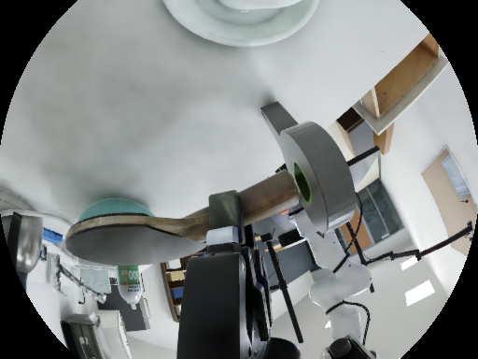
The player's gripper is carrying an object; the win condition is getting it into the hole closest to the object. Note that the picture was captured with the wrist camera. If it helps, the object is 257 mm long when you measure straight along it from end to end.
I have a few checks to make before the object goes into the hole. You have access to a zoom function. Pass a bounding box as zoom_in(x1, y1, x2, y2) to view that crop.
zoom_in(140, 110, 340, 310)
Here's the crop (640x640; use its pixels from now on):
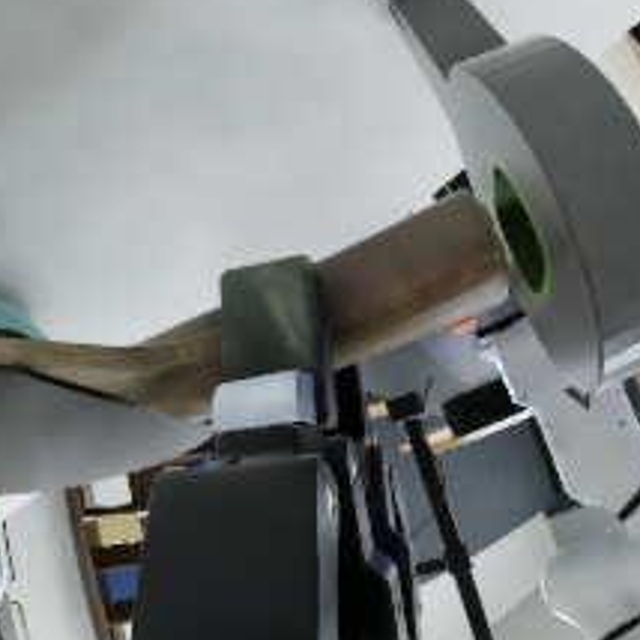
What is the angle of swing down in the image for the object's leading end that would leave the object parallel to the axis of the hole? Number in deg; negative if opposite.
2
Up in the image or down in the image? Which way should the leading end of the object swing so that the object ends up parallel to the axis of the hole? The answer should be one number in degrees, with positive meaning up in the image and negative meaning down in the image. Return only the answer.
-2
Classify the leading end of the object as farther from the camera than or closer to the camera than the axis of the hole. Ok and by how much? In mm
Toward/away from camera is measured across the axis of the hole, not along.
Can't tell exactly from this view: somewhere between 1.0 mm closer and 15.0 mm farther. A closer look or another angle would help.
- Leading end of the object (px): (490, 244)
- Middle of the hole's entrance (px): (517, 233)
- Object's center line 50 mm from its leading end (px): (306, 326)
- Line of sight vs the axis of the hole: 78 deg
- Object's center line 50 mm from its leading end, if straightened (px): (304, 319)
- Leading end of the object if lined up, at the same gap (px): (493, 243)
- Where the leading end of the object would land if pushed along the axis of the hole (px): (512, 234)
